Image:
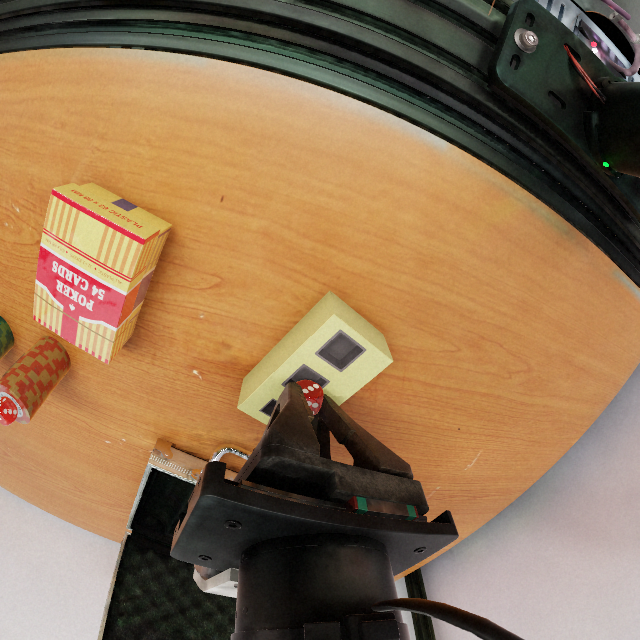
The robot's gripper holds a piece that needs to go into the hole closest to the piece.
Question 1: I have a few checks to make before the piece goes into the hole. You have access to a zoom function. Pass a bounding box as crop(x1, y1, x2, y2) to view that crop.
crop(270, 340, 370, 440)
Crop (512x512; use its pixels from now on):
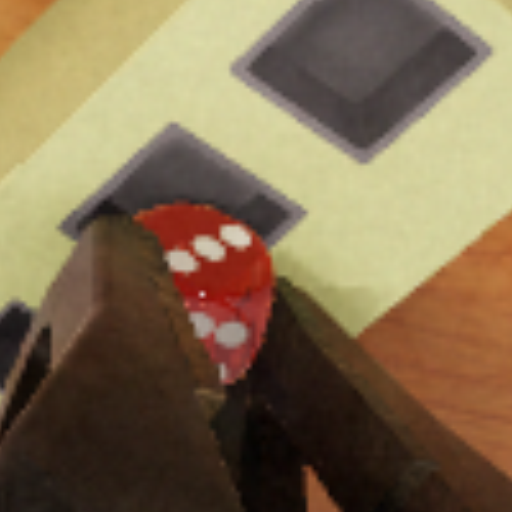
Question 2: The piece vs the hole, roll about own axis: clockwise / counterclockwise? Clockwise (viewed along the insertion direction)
counterclockwise
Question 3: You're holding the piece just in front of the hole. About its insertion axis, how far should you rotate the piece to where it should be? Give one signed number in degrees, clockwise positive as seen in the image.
+20.7°
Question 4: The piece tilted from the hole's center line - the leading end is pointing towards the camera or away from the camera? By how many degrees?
away, 1.6 degrees
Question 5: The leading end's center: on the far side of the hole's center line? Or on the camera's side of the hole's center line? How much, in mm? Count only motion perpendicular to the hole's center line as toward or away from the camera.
far side, 0.3 mm
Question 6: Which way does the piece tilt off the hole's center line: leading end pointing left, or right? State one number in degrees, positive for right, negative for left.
-1.5
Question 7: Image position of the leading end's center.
[182, 254]
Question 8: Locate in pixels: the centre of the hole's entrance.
[182, 221]
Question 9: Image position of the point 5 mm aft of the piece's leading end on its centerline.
[184, 281]
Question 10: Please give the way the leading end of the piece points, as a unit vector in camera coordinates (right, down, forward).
[-0.07, -0.47, 0.88]
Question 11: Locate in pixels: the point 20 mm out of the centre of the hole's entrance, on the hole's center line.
[184, 337]
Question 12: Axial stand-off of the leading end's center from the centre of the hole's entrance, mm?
5.7 mm
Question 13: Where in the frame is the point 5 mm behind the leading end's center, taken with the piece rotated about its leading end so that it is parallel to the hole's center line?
[182, 282]
